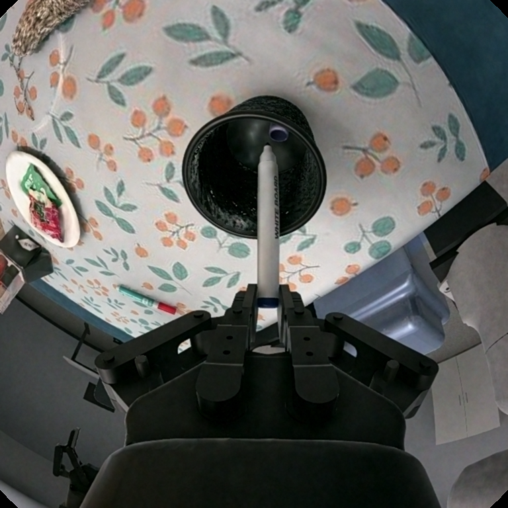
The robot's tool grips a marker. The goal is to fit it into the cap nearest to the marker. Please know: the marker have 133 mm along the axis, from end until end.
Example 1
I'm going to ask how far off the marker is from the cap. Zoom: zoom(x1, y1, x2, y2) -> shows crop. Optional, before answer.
zoom(220, 100, 320, 200)
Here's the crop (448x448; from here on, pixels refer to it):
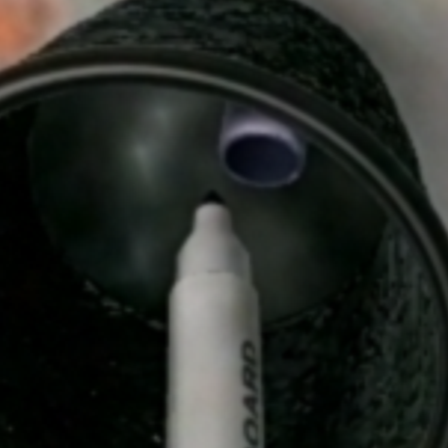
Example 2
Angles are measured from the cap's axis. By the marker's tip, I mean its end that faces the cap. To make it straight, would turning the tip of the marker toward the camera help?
Yes
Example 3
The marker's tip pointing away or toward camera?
away
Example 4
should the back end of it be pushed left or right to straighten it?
left
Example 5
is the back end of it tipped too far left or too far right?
right
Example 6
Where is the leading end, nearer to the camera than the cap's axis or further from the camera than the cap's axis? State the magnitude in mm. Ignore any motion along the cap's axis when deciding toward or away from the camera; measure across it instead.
Further, 8.1 mm
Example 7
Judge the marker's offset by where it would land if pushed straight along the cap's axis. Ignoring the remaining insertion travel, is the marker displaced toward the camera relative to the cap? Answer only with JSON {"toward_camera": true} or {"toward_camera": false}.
{"toward_camera": false}
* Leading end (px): (212, 192)
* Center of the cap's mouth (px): (261, 160)
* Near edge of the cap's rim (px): (265, 136)
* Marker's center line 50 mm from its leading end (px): (215, 412)
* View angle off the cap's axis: 48.9°
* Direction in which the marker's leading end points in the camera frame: [0.02, -0.95, 0.30]
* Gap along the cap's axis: 3.1 mm
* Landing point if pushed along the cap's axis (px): (214, 180)
